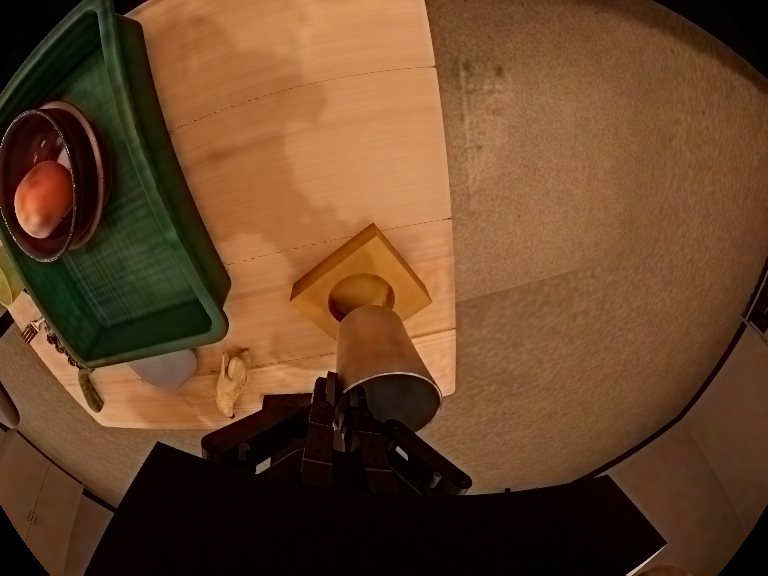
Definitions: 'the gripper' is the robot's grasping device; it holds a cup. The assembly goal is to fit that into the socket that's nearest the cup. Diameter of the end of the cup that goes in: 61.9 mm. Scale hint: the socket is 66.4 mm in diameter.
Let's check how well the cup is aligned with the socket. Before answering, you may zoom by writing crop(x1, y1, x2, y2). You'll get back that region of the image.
crop(210, 250, 470, 510)
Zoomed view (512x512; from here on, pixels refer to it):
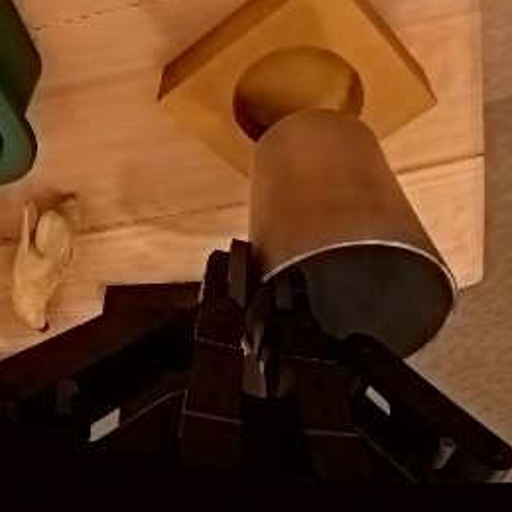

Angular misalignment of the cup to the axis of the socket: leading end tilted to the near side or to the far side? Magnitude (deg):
Far side, 6°

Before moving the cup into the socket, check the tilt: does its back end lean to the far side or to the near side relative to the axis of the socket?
Near side

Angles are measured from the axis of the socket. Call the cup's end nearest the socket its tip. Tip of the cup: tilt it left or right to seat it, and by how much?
Right by 2°

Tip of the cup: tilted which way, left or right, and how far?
2° to the left

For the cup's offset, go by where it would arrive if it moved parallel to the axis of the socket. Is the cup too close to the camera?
No.
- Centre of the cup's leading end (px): [315, 162]
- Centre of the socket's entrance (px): [298, 102]
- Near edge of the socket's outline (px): [291, 46]
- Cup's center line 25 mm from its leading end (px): [322, 196]
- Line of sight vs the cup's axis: 36°
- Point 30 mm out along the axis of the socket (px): [303, 141]
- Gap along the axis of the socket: 37 mm
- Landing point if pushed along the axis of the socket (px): [309, 114]
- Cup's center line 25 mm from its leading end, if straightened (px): [321, 201]
